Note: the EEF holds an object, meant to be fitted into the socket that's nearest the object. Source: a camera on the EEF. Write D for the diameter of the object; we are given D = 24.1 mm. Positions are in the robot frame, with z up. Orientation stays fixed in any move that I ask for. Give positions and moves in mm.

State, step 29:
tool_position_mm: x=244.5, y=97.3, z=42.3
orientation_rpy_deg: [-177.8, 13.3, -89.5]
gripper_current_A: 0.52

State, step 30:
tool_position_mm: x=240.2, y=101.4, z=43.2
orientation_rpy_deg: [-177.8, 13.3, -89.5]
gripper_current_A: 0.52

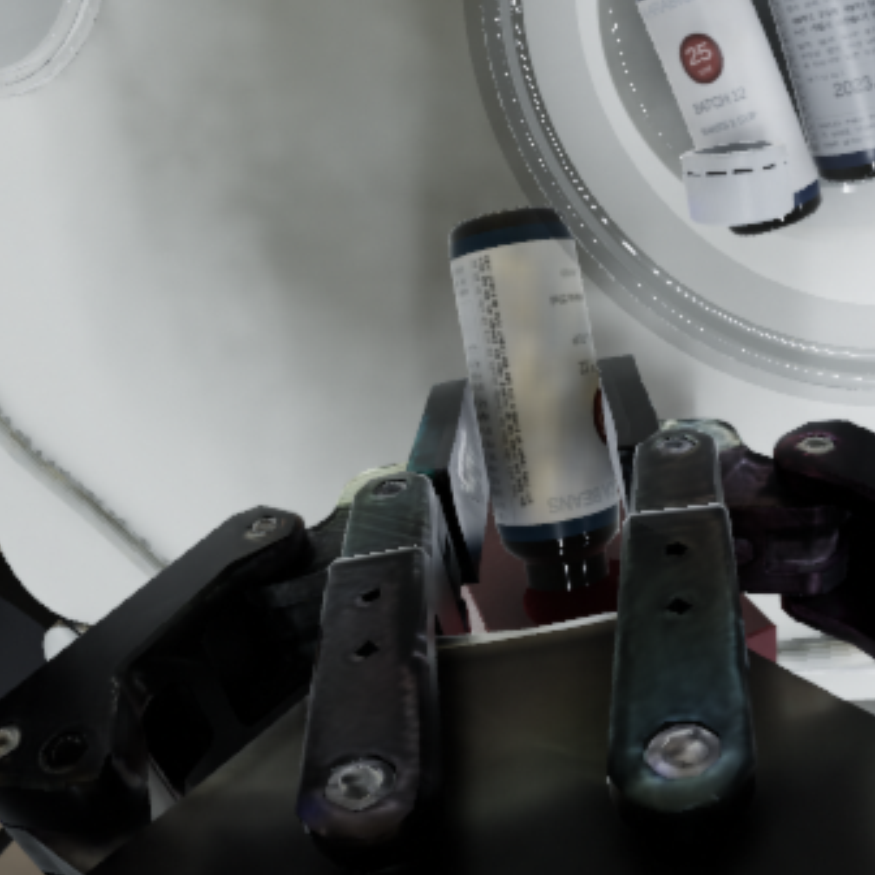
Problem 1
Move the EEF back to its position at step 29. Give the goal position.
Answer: x=244.5, y=97.3, z=42.3
